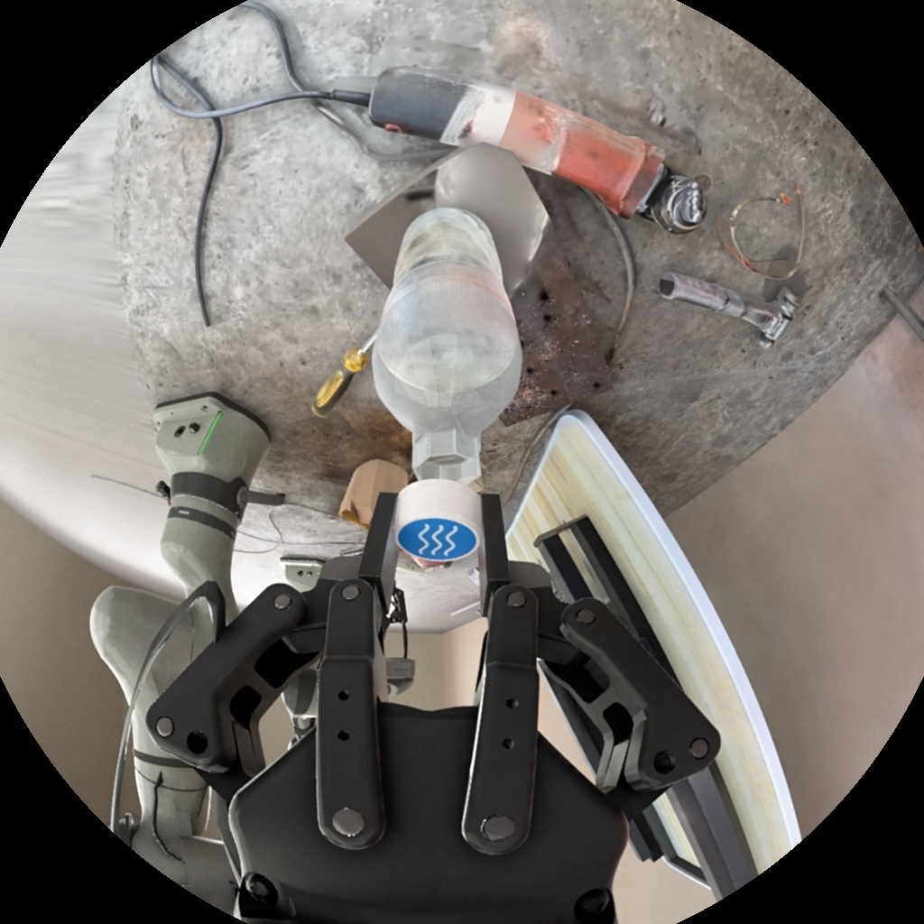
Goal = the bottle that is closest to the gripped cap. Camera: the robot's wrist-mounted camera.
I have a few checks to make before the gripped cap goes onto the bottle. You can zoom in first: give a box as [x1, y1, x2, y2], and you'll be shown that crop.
[360, 410, 520, 570]
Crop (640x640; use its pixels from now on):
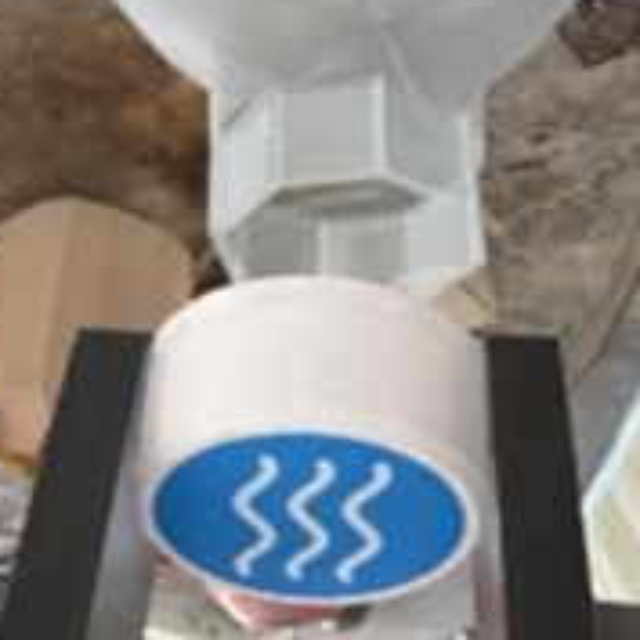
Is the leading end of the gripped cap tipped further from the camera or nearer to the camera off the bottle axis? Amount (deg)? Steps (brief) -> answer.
If it were straight, the gripped cap would be seen about 65° from end-on
It's seen about 53° from end-on
Its tail end leans 65 - 53 = 12° nearer to the camera, so its leading end points further from the camera
So: further, 12°
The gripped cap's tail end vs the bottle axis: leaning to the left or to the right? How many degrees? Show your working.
Leading end at [317, 393]
10 mm back along its center line: [312, 484]
If it were straight, that would be at [318, 495]
The difference has a component of 5.8 px to the left
At about 11.56 px/mm, that's 5.8 / 11.56 = 0.5 mm
Its tail end leans asin(0.5 / 10) = 3° that way, so its leading end points to the right
So: left, 3°
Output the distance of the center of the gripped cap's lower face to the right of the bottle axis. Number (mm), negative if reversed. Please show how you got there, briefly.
Leading end at [317, 393], bottle at [349, 246]
Gap along the axis ≈ 13.0 mm
Pushed straight on, it lands at [317, 270]
Its miss has a component of 32.2 px to the left
Scale that way ≈ 10.68 px/mm
Offset = 32.2 / 10.68 = 3.0 mm
So: -3.0
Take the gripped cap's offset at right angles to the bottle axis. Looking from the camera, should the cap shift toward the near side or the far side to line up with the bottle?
Near side
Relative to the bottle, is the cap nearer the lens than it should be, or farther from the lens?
Farther
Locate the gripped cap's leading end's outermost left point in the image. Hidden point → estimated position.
[143, 386]
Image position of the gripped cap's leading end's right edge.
[493, 397]
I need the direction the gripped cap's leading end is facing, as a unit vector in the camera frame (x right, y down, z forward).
[0.01, -0.70, 0.71]
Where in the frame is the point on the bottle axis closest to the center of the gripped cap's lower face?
[351, 372]
